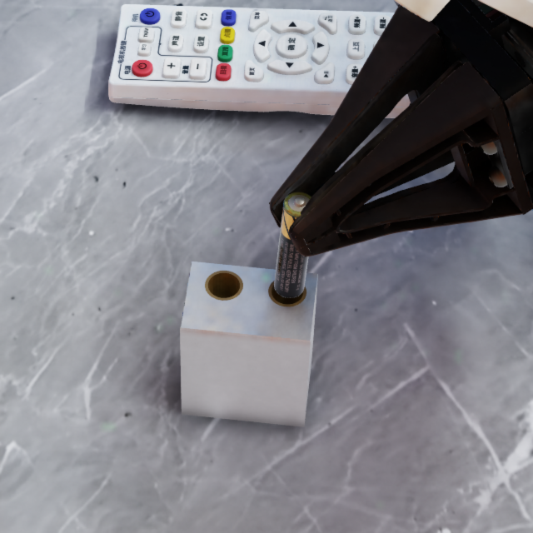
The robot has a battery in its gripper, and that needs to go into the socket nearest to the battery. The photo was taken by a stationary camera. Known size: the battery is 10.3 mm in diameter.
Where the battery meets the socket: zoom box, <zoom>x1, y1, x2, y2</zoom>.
<zoom>240, 230, 340, 330</zoom>
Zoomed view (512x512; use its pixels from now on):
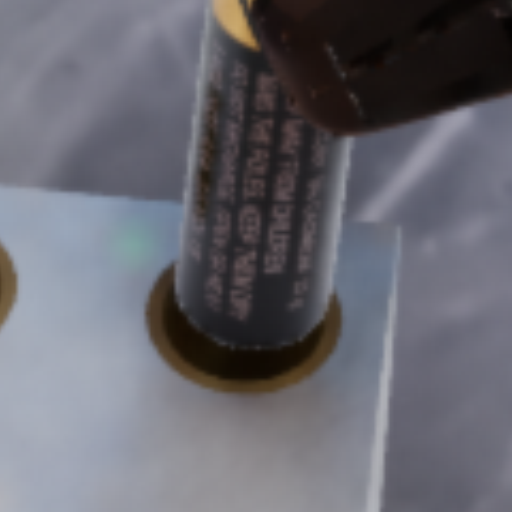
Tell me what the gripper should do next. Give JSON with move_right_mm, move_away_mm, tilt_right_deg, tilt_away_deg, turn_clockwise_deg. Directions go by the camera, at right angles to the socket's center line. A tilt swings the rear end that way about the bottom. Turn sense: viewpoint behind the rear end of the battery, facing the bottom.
{"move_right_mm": -0.4, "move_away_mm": 0.1, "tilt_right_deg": -3, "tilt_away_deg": -1, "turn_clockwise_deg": 0}
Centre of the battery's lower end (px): [251, 295]
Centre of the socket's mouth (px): [243, 316]
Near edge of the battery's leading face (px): [248, 356]
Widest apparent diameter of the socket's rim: 165 px
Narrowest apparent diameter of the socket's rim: 129 px
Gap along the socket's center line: 2.4 mm
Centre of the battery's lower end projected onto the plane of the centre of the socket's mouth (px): [250, 318]
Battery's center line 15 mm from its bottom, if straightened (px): [259, 152]
